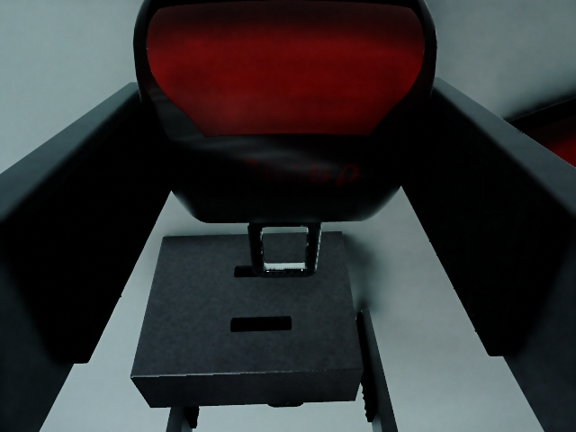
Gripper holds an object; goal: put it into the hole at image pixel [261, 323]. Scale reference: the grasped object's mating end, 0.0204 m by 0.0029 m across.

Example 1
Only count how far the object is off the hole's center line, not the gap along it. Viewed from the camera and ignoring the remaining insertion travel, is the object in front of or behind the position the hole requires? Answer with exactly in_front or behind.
in_front
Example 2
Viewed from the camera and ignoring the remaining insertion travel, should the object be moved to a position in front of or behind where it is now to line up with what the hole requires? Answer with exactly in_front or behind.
behind
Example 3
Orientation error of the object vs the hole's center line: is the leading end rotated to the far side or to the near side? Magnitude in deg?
7 degrees to the far side
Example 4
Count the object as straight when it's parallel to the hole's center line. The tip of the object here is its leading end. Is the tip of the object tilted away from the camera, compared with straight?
Yes
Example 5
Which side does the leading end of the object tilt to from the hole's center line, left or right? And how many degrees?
1 degree left
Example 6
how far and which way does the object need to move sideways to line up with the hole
9.5 mm left
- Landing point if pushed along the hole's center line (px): (286, 324)
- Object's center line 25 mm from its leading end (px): (284, 230)
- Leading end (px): (284, 274)
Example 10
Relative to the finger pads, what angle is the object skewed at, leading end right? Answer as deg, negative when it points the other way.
-1
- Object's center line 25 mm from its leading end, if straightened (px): (283, 222)
